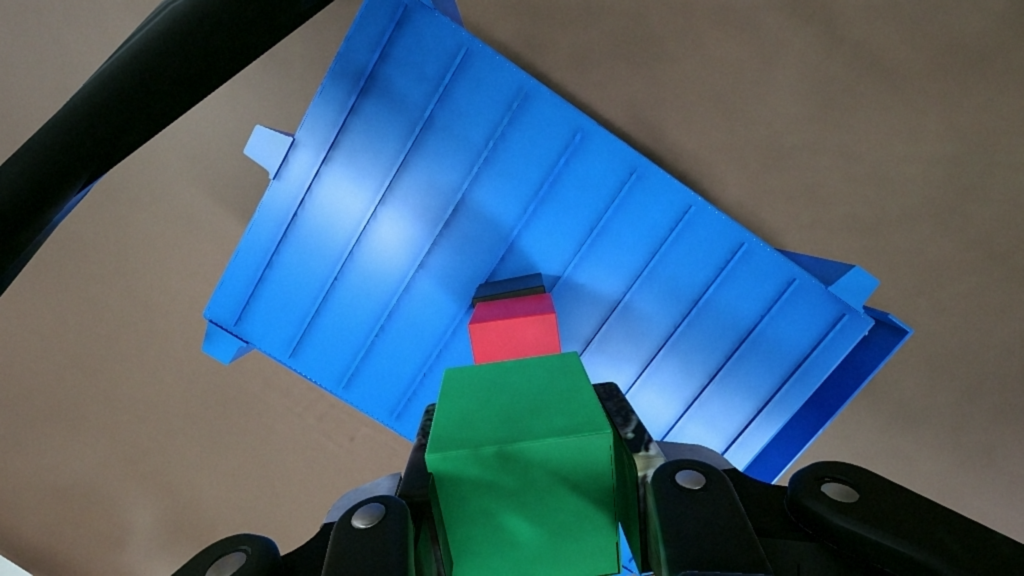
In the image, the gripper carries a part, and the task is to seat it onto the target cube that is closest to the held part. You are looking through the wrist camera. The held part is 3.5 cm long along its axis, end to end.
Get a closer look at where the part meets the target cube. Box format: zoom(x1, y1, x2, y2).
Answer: zoom(310, 196, 690, 576)
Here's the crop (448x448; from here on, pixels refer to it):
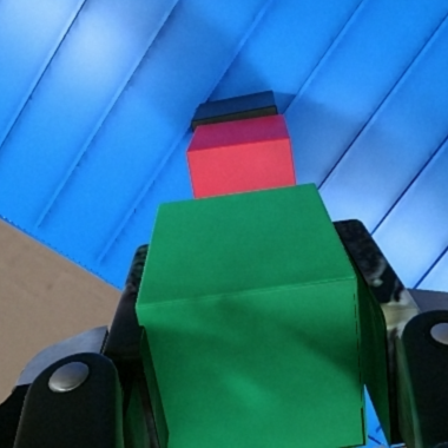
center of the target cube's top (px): [245, 193]
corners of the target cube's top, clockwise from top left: [185, 151], [290, 136], [303, 235], [202, 247]
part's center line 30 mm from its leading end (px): [256, 358]
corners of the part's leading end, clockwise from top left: [158, 202], [314, 181], [326, 313], [182, 333]
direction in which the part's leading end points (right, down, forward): [-0.05, -0.28, 0.96]
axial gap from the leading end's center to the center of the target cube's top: 55 mm
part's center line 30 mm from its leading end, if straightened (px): [244, 347]
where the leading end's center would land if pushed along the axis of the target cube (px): [248, 178]

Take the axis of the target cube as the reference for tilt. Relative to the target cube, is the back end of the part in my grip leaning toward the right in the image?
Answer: Yes

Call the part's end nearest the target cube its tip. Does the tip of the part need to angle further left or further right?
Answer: Further right

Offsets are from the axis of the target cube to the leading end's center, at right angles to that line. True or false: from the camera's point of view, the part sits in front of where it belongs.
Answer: True

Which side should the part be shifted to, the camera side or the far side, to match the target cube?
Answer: The far side, 5 mm.

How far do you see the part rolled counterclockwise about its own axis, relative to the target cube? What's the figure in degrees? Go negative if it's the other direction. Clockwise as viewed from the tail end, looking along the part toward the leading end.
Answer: -1

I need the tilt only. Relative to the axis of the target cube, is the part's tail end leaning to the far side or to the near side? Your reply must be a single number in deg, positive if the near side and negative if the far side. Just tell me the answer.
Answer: -4

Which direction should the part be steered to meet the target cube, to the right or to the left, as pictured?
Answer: It should be steered to the left.

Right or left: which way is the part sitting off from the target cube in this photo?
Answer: right
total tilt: 6°
